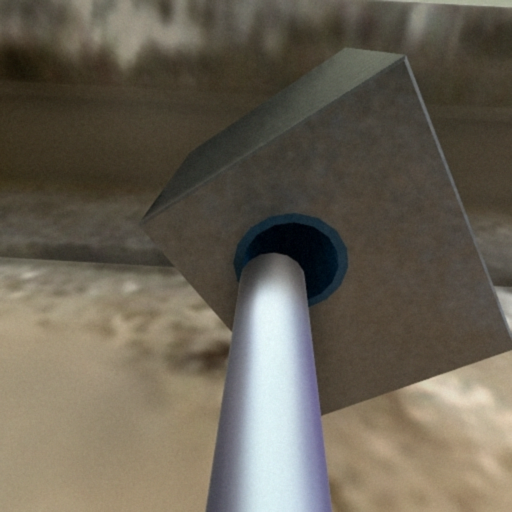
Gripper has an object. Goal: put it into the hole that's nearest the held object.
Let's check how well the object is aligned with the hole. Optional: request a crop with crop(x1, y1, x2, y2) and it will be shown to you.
crop(130, 180, 410, 460)
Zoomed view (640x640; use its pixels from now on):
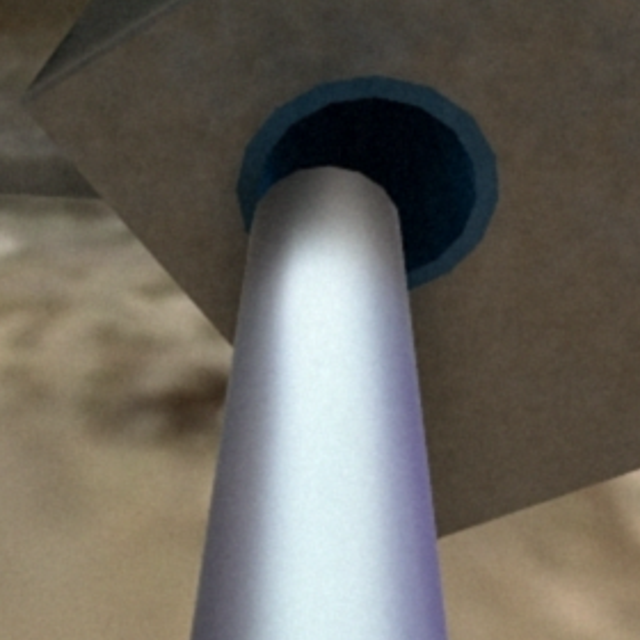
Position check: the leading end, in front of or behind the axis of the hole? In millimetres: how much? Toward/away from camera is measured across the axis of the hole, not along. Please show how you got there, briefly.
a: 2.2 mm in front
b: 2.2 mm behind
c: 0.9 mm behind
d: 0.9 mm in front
Leading end at (325, 230), hole at (366, 195)
Gap along the axis ≈ 1.3 mm
Pushed straight in, it lands at (325, 220)
Its miss has a component of 23.7 px away from the viewer
Scale that way ≈ 10.87 px/mm
Offset = 23.7 / 10.87 = 2.2 mm
Final answer: b
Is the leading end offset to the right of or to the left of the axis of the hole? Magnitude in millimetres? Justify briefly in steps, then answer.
Leading end at (325, 230), hole at (366, 195)
Gap along the axis ≈ 1.3 mm
Pushed straight in, it lands at (325, 220)
Its miss has a component of 42.0 px to the left
Scale that way ≈ 13.02 px/mm
Offset = 42.0 / 13.02 = 3.2 mm
Final answer: left, 3.2 mm
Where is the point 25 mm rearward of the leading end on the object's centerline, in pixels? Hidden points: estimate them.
(321, 513)
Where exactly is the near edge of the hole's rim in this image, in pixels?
(364, 96)
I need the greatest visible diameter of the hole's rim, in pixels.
219 px
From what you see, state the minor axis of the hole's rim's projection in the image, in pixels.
182 px
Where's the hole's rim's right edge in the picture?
(477, 191)
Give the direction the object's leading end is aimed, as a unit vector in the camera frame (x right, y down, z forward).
[0.05, -0.52, 0.86]
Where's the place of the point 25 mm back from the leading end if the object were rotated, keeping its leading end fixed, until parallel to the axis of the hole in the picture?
(325, 512)
